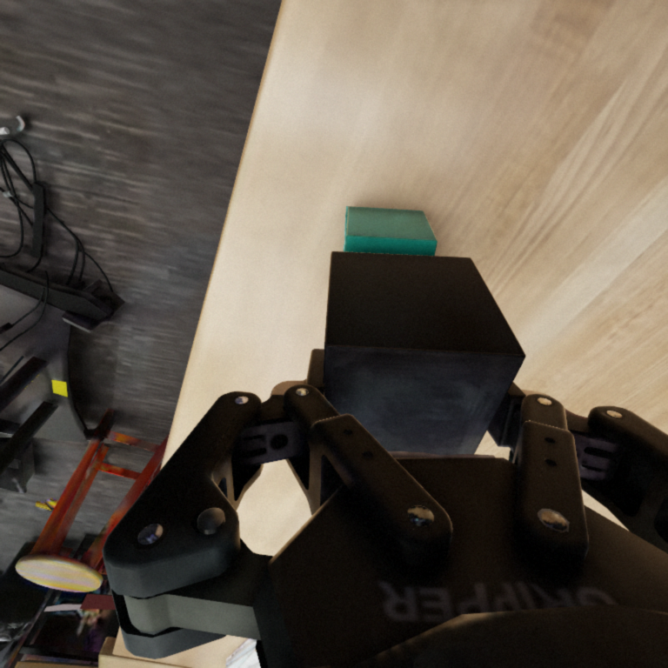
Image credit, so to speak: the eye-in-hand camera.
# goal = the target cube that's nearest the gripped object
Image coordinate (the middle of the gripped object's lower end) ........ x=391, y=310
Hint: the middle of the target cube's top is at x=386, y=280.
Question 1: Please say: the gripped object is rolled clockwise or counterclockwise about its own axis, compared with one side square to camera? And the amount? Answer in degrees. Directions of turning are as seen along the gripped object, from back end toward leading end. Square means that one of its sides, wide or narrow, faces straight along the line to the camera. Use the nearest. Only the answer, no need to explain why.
15° clockwise
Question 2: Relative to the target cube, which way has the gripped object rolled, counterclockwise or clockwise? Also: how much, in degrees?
0°
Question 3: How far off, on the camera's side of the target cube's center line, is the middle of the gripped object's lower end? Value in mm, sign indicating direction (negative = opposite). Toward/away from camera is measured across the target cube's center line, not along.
-15.1
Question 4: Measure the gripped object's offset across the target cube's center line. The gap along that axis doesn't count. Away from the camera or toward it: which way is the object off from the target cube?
away
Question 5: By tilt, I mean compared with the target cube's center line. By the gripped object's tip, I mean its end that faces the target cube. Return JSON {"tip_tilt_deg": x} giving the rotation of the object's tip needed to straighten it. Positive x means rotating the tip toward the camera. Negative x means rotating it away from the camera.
{"tip_tilt_deg": -4}
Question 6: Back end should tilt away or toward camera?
toward
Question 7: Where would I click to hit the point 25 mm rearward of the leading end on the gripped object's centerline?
x=396, y=341
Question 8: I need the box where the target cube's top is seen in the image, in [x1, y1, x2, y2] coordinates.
[340, 234, 438, 319]
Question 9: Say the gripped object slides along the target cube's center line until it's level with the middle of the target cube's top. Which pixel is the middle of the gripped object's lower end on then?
x=390, y=304
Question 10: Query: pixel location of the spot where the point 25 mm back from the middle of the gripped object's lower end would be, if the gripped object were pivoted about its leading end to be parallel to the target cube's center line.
x=394, y=339
